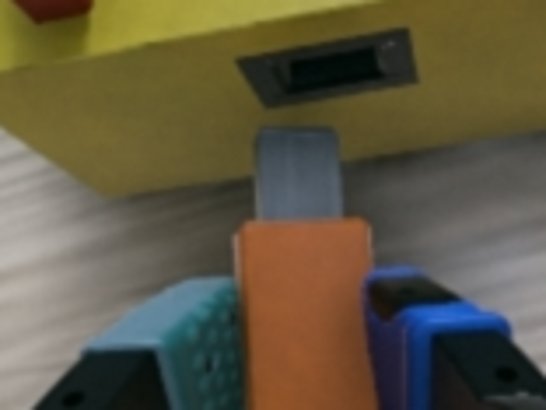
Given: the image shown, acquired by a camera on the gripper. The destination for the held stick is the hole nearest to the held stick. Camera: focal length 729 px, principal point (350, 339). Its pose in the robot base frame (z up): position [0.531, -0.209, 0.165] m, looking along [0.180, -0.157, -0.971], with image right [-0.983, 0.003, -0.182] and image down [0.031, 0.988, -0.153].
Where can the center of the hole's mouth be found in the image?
(330, 71)

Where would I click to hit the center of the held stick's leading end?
(294, 129)

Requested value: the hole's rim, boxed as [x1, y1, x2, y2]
[273, 47, 385, 93]

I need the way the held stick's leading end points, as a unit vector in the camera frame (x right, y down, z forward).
[-0.06, -1.00, -0.05]

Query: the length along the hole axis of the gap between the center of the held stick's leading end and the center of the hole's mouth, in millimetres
5 mm

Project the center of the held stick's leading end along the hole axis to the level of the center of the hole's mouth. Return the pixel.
(292, 102)

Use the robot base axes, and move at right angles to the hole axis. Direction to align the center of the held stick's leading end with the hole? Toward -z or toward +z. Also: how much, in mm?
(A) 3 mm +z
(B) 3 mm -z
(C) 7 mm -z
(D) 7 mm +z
D

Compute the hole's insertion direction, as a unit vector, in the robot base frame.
[0.08, -1.00, 0.00]

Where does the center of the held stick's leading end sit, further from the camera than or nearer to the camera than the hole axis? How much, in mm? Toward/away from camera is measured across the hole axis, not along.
further, 8 mm

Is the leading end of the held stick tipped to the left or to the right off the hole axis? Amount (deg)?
right, 1°

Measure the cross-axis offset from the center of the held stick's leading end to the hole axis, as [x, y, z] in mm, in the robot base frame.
[-7.3, -0.6, 6.5]

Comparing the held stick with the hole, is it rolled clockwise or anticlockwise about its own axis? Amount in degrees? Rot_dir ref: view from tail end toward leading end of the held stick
clockwise, 23°

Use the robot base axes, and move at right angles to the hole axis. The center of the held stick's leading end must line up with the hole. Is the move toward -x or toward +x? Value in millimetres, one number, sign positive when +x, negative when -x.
-7

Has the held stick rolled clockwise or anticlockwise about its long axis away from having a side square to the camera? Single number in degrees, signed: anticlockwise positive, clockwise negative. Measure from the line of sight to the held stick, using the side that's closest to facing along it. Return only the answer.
-10

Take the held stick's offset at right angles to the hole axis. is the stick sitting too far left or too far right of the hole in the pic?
too far left

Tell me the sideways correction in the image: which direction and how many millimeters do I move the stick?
Right, 6 mm

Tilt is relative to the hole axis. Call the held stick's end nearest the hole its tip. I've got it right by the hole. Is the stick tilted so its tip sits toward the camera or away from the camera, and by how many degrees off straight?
Tip toward the camera, 13°
